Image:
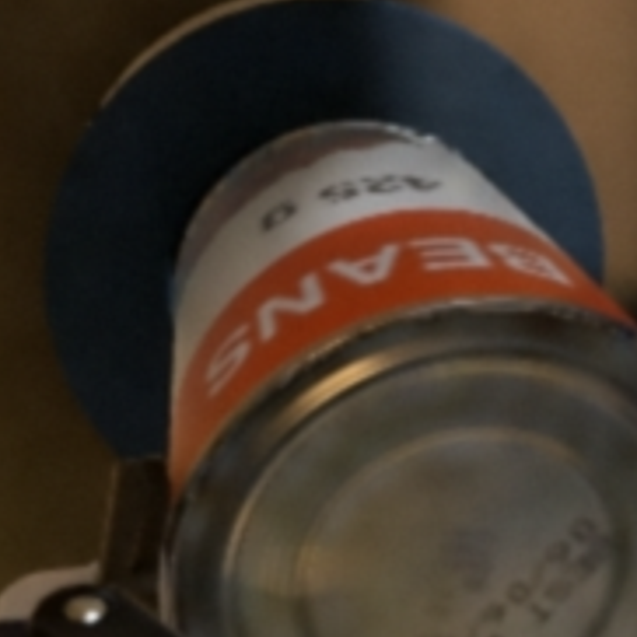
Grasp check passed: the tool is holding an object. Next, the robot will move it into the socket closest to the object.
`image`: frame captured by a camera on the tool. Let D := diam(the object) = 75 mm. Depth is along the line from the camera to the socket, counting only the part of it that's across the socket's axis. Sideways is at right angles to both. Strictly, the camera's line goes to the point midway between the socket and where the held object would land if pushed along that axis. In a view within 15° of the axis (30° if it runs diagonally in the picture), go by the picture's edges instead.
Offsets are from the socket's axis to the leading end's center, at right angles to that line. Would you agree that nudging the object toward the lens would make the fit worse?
Yes

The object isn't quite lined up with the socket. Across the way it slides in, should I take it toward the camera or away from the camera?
away

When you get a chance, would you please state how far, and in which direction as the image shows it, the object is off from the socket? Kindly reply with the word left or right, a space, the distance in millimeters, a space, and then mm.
right 3.4 mm
